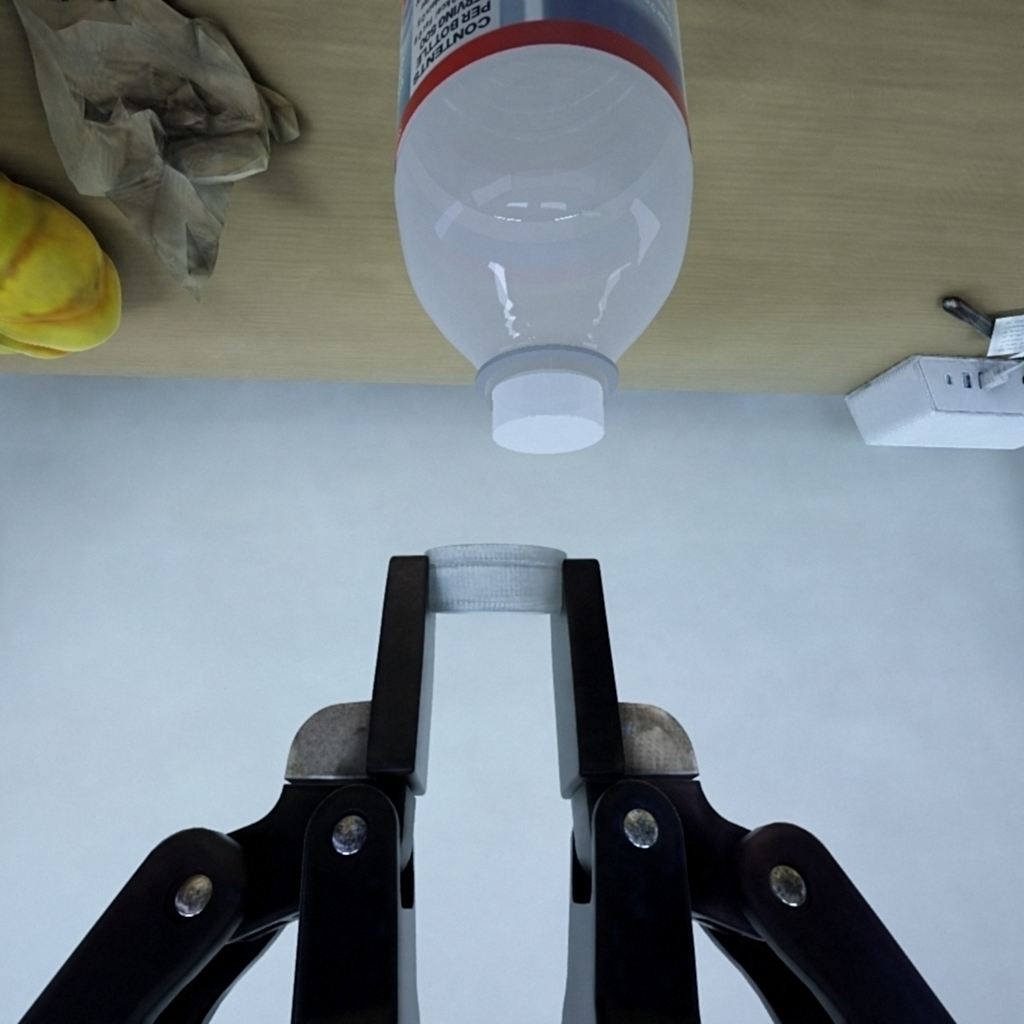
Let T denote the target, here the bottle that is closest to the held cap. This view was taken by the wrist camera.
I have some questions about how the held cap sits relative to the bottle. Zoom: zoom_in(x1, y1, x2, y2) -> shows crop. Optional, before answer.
zoom_in(310, 370, 630, 690)
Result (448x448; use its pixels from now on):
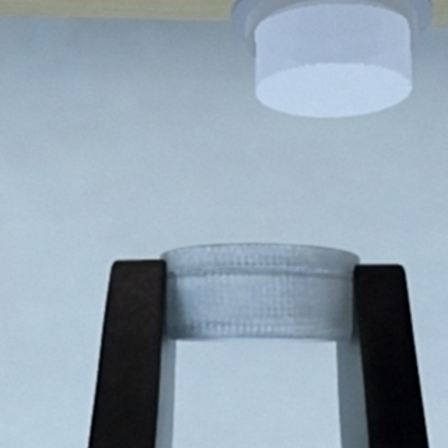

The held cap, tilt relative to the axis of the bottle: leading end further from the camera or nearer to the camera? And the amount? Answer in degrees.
nearer, 1°

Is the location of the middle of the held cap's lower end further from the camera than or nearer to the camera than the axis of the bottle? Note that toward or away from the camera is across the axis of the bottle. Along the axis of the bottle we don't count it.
further
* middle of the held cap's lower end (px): (260, 257)
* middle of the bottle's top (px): (333, 93)
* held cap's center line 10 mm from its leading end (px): (259, 329)
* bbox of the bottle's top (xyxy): [255, 62, 412, 118]
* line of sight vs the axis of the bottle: 70°
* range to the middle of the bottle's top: 10.9 cm
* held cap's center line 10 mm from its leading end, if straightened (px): (260, 329)
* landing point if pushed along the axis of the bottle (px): (259, 104)
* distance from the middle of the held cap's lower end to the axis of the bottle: 1.14 cm
